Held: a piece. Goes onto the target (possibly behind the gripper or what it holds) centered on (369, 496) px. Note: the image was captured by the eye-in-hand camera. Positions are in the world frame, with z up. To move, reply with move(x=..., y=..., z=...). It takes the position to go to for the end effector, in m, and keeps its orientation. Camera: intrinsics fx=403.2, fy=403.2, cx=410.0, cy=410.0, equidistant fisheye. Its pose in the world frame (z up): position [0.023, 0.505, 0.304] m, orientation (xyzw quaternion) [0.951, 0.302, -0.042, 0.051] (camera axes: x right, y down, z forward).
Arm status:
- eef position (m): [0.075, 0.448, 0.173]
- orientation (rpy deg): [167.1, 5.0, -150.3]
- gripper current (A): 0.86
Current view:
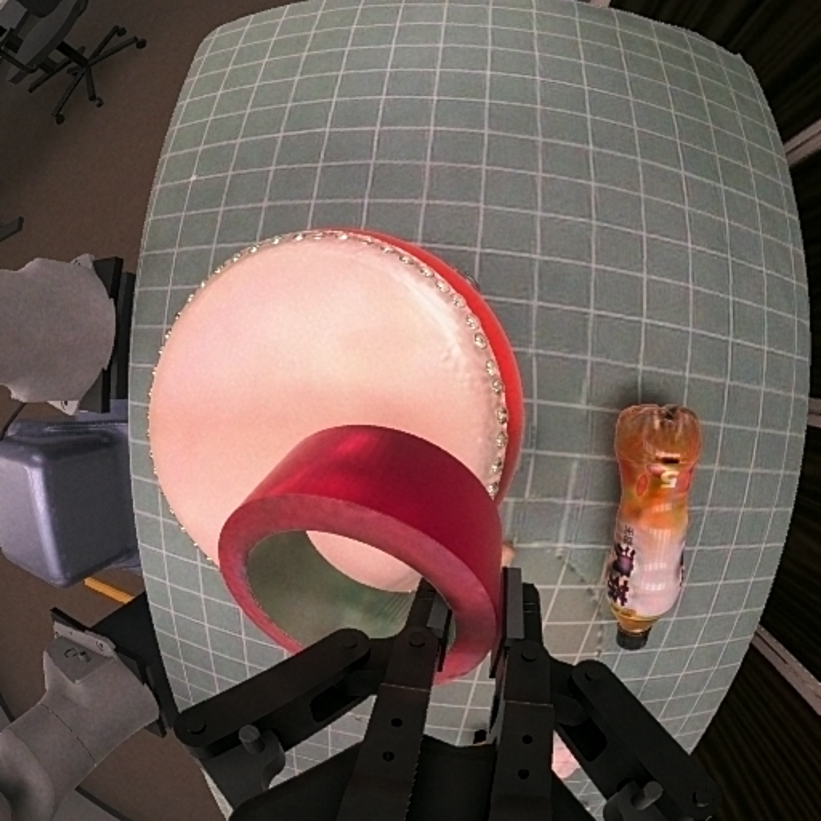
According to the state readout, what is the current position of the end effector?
[0.075, 0.448, 0.173]
